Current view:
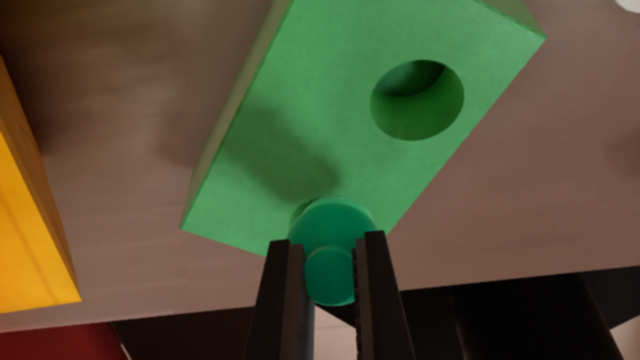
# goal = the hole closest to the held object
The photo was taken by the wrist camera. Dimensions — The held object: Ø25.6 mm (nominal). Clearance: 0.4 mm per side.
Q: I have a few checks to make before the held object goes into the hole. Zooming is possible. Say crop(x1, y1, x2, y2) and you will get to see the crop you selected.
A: crop(80, 0, 440, 360)
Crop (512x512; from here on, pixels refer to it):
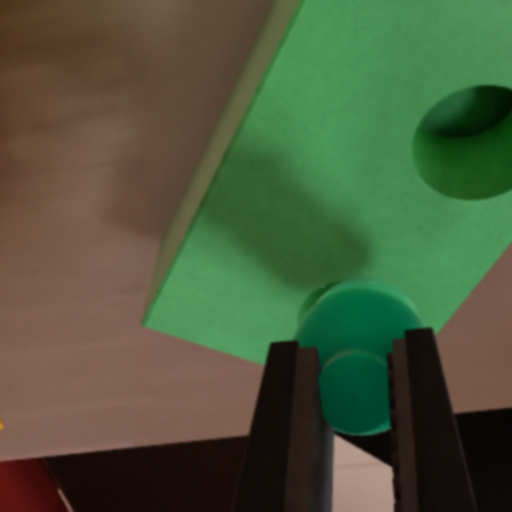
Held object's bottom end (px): (364, 334)
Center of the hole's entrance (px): (353, 321)
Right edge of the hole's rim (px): (409, 318)
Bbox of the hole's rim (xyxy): [296, 279, 409, 360]
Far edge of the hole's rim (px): (355, 360)
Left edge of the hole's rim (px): (296, 325)
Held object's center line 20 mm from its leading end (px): (360, 359)
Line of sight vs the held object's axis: 14 degrees
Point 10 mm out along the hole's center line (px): (354, 353)
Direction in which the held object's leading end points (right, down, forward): [0.06, -0.14, 0.99]
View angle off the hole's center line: 44 degrees
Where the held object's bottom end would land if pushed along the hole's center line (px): (360, 272)
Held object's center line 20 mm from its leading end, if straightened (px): (369, 410)
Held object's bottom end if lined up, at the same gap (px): (356, 384)
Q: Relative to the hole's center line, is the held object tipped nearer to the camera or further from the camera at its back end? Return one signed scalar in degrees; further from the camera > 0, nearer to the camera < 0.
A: -32
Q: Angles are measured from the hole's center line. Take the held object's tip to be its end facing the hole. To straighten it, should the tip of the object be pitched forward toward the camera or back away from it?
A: The tip should be pitched forward toward the camera.
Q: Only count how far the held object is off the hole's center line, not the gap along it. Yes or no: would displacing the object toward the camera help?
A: No
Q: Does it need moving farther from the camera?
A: Yes.
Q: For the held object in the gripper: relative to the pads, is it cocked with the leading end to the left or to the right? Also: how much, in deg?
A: 0 degrees
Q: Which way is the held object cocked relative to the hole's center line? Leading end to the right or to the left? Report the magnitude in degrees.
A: 3 degrees right
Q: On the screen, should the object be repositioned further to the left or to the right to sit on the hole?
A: It should be repositioned further to the left.
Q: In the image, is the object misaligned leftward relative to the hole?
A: No
